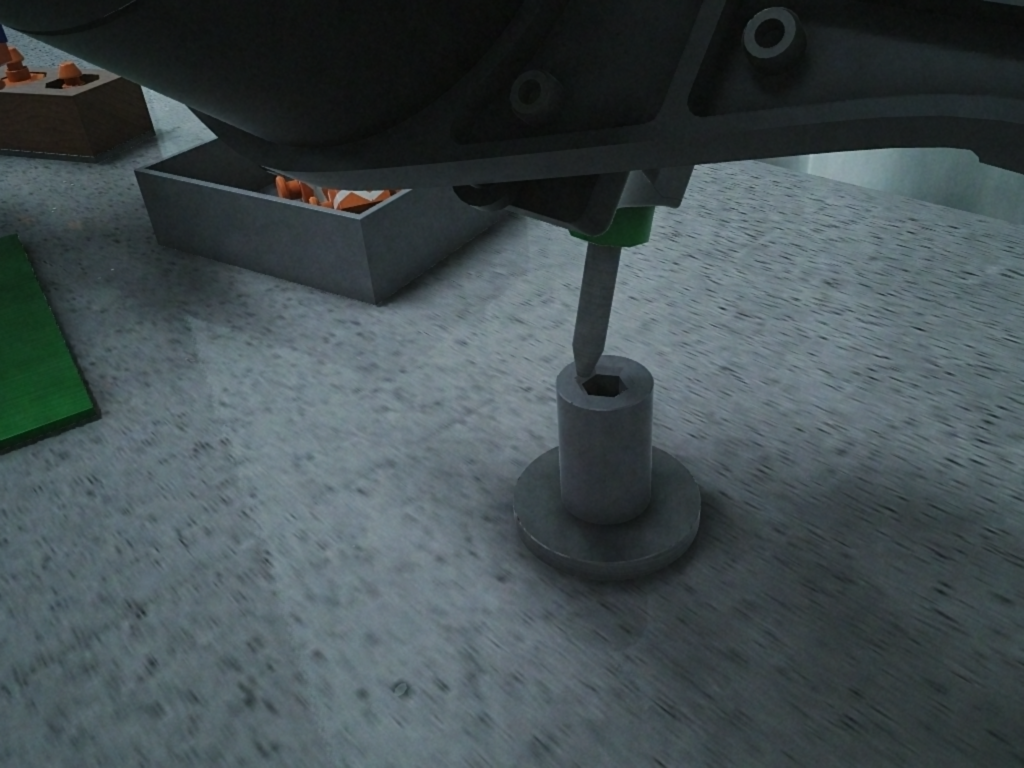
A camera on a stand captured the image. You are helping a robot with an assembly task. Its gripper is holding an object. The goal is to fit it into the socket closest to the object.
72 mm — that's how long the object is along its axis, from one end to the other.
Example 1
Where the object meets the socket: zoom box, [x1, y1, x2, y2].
[450, 240, 680, 470]
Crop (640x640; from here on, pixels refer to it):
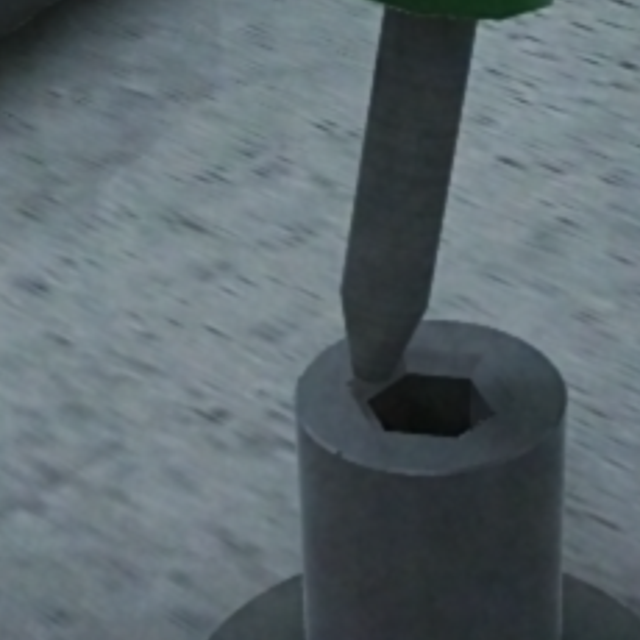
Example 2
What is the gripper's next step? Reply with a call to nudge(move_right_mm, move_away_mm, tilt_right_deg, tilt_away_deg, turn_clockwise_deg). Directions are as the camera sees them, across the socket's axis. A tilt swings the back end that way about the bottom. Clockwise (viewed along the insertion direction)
nudge(4.6, 2.8, -10, -9, 0)
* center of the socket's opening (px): [429, 391]
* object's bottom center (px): [371, 377]
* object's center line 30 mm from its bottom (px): [431, 11]
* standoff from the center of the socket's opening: 3.5 mm
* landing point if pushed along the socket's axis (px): [372, 413]
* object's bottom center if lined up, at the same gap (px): [429, 355]
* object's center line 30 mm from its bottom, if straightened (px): [361, 32]
